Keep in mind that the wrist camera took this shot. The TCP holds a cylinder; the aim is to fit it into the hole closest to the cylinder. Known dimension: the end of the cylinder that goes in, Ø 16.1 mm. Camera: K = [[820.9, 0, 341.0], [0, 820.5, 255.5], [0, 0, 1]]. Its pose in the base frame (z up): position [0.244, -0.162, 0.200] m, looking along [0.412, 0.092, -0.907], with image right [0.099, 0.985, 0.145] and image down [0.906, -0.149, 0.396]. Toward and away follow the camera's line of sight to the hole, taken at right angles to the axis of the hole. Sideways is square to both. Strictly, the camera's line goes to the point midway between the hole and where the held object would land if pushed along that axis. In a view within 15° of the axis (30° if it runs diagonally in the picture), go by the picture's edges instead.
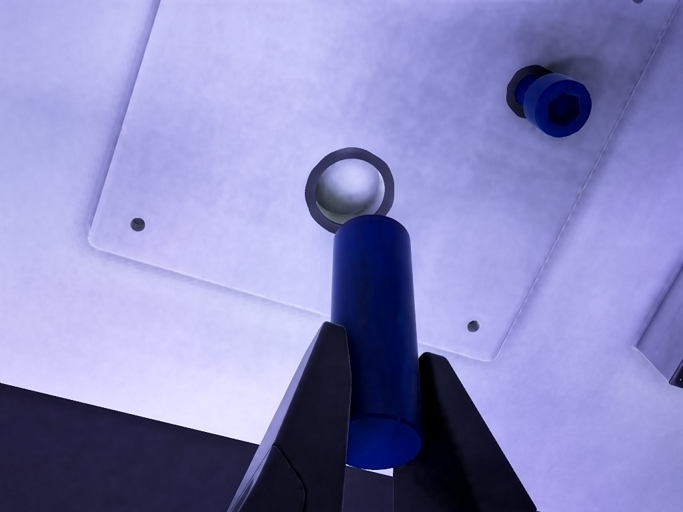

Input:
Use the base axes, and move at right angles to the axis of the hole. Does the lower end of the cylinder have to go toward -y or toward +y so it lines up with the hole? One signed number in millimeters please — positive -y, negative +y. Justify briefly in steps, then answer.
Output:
Move to the right ≈ 0.4 mm, along [-0.31, 0.95, 0.00]
Move away from the viewer ≈ -0.4 mm, along [0.95, 0.31, 0.00]
y: 0.4 × 0.95 + -0.4 × 0.31 = 0.3 mm
Answer: -0.3

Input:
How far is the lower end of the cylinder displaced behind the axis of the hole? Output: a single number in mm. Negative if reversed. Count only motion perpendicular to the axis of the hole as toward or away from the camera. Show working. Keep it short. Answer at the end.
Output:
Leading end at [371, 242], hole at [350, 193]
Gap along the axis ≈ 29.8 mm
Pushed straight in, it lands at [349, 195]
Its miss has a component of 1.5 px away from the viewer
Scale that way ≈ 3.88 px/mm
Offset = 1.5 / 3.88 = 0.4 mm
Answer: 0.4

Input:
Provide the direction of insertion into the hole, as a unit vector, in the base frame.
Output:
[0.00, 0.00, -1.00]

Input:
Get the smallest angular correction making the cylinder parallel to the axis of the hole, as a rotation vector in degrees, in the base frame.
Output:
[-11, -19, 0]

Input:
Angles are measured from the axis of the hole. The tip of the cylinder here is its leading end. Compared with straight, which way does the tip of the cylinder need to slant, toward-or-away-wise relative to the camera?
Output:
Away from the camera

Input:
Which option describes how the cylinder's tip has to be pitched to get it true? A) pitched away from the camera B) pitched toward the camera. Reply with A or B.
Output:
A
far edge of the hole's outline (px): [364, 222]
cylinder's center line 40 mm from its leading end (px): [374, 398]
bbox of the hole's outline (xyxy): [315, 158, 385, 226]
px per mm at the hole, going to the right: 4.2
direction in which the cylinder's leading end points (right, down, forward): [0.01, -0.69, 0.73]
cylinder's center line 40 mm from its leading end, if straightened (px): [415, 335]
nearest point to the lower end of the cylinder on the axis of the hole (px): [372, 239]
